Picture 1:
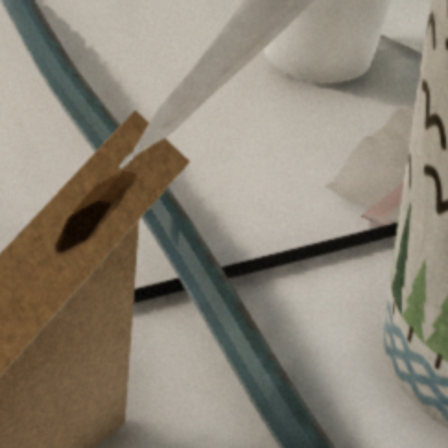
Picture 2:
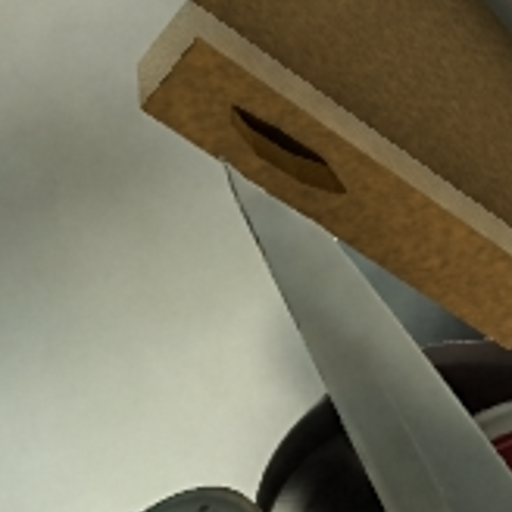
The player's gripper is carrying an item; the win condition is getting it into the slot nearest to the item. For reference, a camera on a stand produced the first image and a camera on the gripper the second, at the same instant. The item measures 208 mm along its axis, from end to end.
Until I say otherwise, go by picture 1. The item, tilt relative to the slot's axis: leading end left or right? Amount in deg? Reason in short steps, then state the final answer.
Leading end at (161, 123)
30 mm back along its center line: (248, 29)
If it were straight, that would be at (263, 4)
The difference has a component of 15.9 px left
At about 9.72 px/mm, that's 15.9 / 9.72 = 1.6 mm
Its back end leans asin(1.6 / 30) = 3° that way, so its leading end points right
Answer: Right, 3 degrees

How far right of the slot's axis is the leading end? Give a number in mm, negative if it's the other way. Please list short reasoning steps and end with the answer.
Leading end at (161, 123), slot at (94, 209)
Gap along the axis ≈ 24.6 mm
Pushed straight in, it lands at (105, 188)
Its miss has a component of 11.1 px right
Scale that way ≈ 6.66 px/mm
Offset = 11.1 / 6.66 = 1.7 mm
Answer: +1.7

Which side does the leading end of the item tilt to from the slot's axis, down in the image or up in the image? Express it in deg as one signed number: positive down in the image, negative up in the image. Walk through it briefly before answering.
Leading end at (161, 123)
30 mm back along its center line: (248, 29)
If it were straight, that would be at (263, 4)
The difference has a component of 26.3 px down in the image
At about 9.6 px/mm, that's 26.3 / 9.6 = 2.7 mm
Its back end leans asin(2.7 / 30) = 5° that way, so its leading end points up in the image
Answer: -5

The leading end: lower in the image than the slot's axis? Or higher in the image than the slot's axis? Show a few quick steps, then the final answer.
Leading end at (161, 123), slot at (94, 209)
Gap along the axis ≈ 24.6 mm
Pushed straight in, it lands at (105, 188)
Its miss has a component of 22.4 px up in the image
Scale that way ≈ 6.55 px/mm
Offset = 22.4 / 6.55 = 3.4 mm
Answer: Higher

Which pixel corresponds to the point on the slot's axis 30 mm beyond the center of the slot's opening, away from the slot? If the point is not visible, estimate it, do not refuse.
(162, 131)

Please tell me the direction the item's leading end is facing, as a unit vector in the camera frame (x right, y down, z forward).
[-0.26, 0.10, 0.96]

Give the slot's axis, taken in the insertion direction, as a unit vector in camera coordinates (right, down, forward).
[-0.31, 0.19, 0.93]

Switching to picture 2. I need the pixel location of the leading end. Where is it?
(274, 200)

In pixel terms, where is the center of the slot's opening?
(286, 154)

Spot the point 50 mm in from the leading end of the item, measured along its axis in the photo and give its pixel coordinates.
(382, 392)

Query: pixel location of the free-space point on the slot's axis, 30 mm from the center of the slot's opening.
(312, 226)

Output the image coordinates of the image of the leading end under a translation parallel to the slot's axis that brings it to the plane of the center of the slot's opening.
(257, 142)
